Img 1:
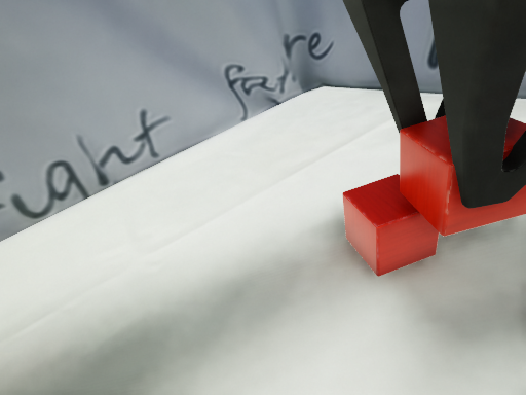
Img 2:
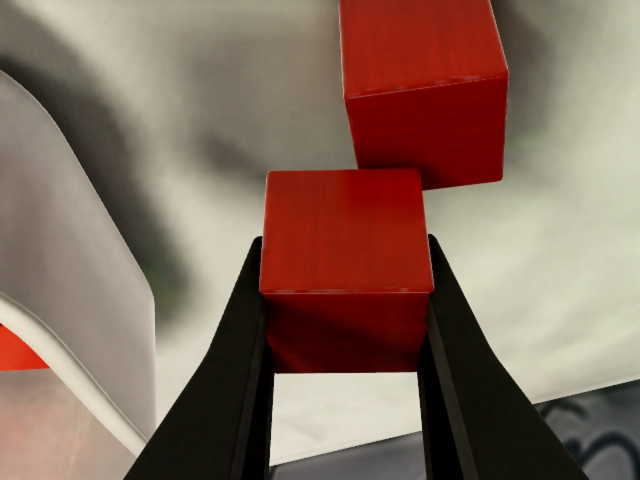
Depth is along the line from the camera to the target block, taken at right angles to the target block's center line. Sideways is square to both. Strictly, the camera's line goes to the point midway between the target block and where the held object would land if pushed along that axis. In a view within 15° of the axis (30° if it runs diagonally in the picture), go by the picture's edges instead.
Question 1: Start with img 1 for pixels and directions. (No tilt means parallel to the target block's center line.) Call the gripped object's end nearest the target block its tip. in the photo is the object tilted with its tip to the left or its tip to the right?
right
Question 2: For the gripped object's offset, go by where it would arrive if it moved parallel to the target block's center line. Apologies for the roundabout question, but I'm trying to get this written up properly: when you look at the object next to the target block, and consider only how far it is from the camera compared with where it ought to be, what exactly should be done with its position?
Move it farther from the camera
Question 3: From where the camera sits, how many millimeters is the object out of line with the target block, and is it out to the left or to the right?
25.8 mm, to the right
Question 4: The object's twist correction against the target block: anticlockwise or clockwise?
The twist correction is anticlockwise.
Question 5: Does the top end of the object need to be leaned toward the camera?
No
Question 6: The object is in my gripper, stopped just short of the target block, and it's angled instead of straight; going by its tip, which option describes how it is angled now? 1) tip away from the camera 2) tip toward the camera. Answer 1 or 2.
1
